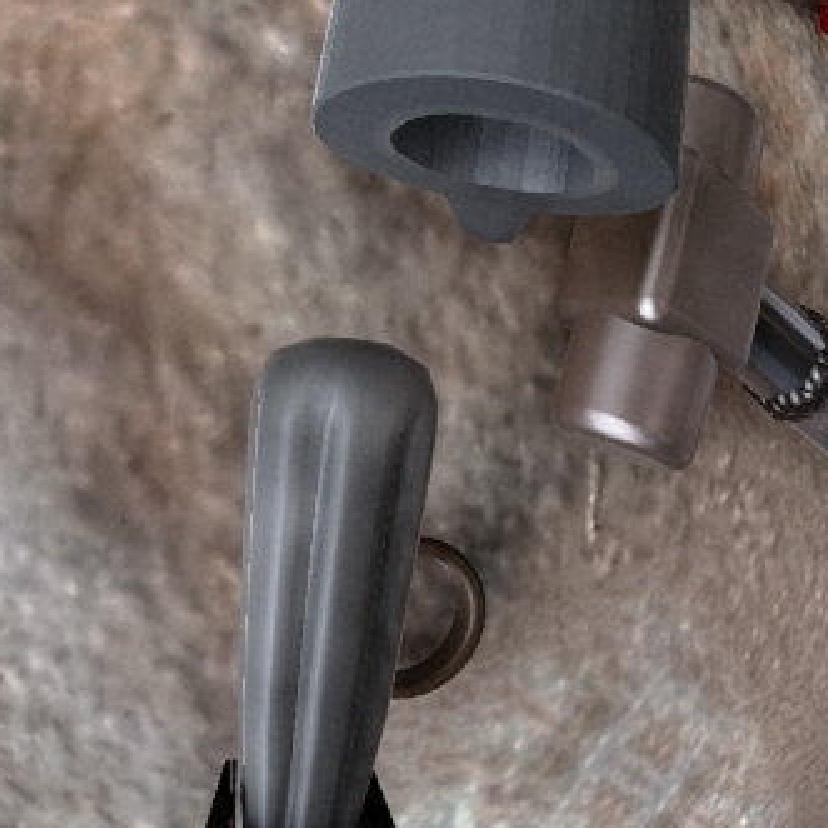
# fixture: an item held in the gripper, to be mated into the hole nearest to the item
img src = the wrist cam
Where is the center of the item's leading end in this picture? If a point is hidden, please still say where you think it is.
(351, 342)
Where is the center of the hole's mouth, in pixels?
(493, 156)
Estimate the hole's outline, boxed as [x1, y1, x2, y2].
[390, 113, 597, 192]
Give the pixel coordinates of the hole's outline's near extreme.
(508, 119)
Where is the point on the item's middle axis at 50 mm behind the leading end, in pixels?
(308, 738)
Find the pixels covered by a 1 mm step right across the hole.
8.2
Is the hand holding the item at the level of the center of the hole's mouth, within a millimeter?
no
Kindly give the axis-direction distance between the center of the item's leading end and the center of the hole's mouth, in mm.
27.9 mm
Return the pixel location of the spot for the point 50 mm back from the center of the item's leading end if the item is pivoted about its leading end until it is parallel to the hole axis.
(290, 728)
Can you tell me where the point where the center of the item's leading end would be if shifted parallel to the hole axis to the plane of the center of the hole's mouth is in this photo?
(387, 121)
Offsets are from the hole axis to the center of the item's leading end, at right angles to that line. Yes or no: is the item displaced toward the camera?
Yes
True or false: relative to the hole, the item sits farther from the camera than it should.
False
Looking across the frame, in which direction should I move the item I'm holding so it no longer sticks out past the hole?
To the right.
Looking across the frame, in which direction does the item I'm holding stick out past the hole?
To the left.
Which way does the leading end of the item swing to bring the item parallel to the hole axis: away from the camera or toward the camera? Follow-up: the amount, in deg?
toward, 2°
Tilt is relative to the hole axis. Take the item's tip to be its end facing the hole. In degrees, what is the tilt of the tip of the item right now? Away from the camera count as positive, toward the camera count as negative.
+2°
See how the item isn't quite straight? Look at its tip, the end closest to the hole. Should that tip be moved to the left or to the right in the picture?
Right
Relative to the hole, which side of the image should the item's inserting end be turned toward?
Right
